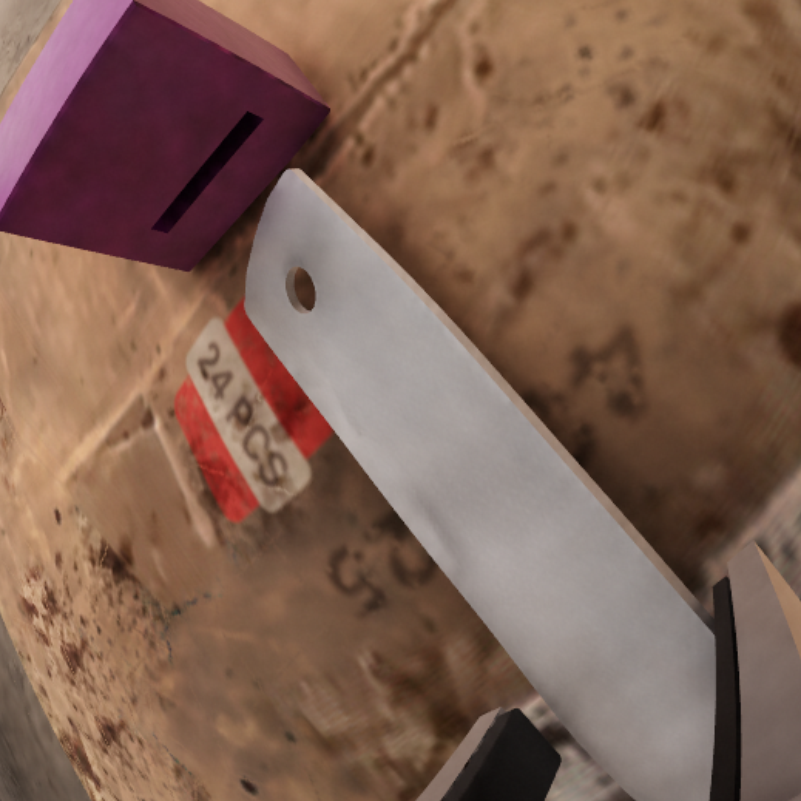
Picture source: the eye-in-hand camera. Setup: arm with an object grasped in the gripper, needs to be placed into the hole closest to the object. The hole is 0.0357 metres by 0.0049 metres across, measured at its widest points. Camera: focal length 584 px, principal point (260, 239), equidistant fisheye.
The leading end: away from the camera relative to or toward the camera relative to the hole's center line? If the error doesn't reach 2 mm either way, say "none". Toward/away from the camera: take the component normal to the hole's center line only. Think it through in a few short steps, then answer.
Leading end at (259, 232), hole at (204, 176)
Gap along the axis ≈ 25.1 mm
Pushed straight in, it lands at (213, 144)
Its miss has a component of 24.2 px toward the camera
Scale that way ≈ 3.27 px/mm
Offset = 24.2 / 3.27 = 7.4 mm
Answer: toward

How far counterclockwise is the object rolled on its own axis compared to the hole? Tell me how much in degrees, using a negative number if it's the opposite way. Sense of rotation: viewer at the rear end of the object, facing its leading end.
23

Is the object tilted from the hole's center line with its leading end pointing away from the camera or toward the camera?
away

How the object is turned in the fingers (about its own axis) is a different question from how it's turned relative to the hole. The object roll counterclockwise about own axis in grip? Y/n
yes

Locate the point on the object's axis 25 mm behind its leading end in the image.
(340, 328)

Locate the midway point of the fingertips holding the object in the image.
(634, 682)

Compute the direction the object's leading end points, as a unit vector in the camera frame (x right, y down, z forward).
[-0.50, -0.61, 0.62]

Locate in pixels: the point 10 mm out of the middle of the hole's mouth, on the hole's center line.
(220, 208)

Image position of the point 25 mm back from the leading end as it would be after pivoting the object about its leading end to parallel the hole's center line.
(320, 346)
